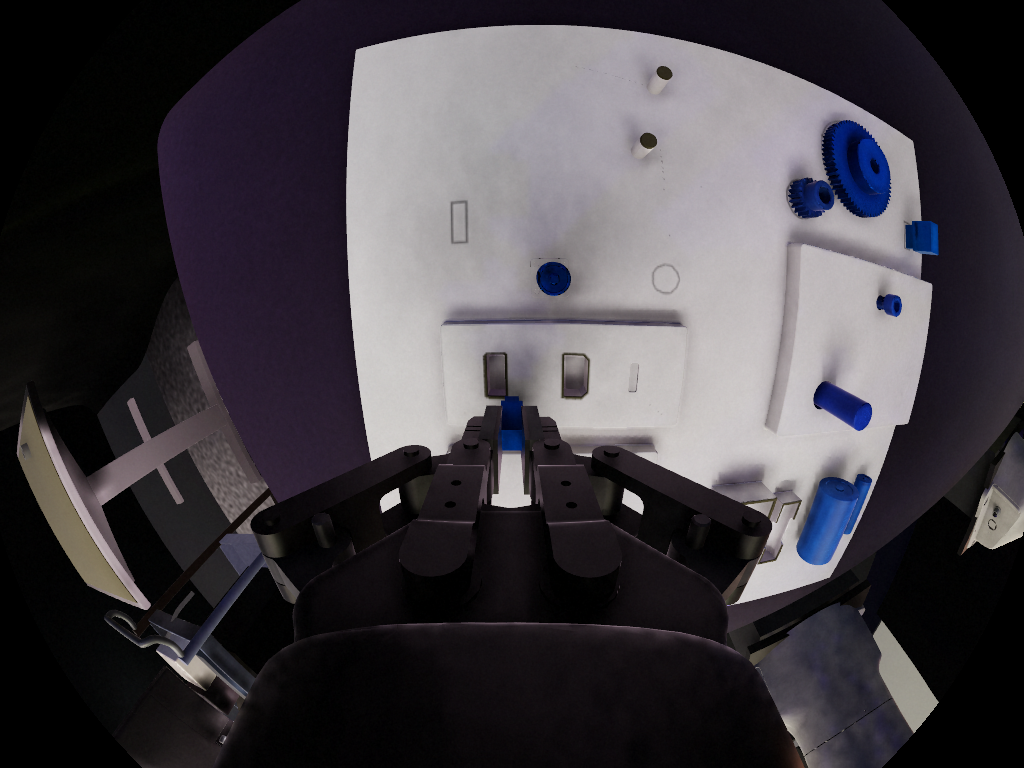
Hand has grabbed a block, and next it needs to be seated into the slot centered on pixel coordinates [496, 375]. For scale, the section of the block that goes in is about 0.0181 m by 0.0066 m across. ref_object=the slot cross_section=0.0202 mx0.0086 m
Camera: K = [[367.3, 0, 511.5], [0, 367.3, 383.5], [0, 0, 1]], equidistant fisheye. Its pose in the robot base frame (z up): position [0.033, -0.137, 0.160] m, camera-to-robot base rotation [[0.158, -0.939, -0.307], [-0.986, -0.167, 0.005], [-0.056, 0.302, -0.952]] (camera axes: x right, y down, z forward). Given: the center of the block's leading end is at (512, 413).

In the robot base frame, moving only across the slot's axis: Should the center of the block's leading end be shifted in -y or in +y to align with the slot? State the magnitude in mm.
10.5 mm +y
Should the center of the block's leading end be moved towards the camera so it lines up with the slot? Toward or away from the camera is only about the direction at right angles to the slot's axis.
Yes
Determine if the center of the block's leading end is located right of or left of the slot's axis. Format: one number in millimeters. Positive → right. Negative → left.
11.4
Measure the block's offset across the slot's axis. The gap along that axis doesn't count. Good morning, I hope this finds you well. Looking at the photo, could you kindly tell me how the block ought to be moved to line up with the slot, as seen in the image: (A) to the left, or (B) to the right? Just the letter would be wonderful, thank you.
A
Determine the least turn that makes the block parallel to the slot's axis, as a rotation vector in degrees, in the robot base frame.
[-4, 2, 0]
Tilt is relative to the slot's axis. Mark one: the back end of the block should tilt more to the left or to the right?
left
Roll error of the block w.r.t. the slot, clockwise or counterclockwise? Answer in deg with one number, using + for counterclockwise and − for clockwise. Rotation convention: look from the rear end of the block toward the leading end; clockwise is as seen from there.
1
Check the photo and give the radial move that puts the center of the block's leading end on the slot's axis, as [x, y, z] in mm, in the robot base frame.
[15.7, 10.5, 0.0]
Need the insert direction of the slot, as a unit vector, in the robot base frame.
[0.00, 0.00, -1.00]
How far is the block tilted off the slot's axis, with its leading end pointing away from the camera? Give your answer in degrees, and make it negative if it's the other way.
-1
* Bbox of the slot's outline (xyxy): [485, 354, 505, 396]
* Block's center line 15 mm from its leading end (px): (512, 428)
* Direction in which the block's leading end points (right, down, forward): [-0.01, -0.34, 0.94]
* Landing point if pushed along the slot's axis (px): (512, 410)
